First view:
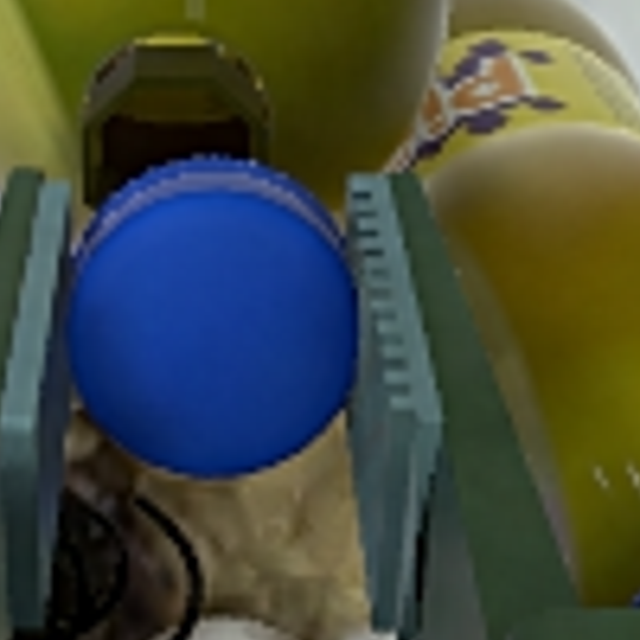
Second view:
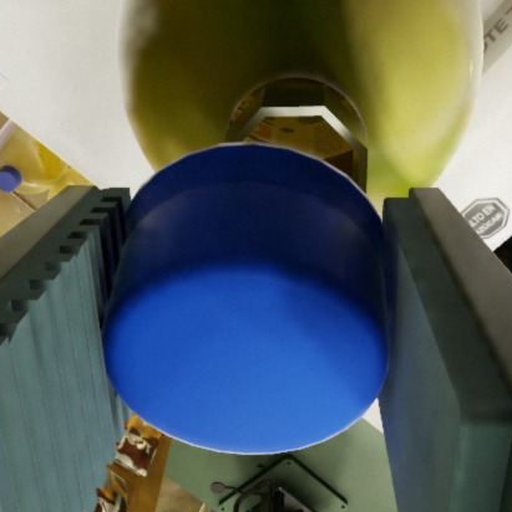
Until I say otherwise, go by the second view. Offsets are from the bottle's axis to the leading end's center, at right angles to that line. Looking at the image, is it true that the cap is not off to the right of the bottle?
Yes

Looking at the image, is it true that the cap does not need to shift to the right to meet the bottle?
No

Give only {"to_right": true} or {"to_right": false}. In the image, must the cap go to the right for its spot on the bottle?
{"to_right": true}

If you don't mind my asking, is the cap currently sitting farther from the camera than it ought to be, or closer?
closer

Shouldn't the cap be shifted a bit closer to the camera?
No

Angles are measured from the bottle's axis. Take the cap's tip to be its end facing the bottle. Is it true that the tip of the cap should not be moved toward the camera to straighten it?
Yes
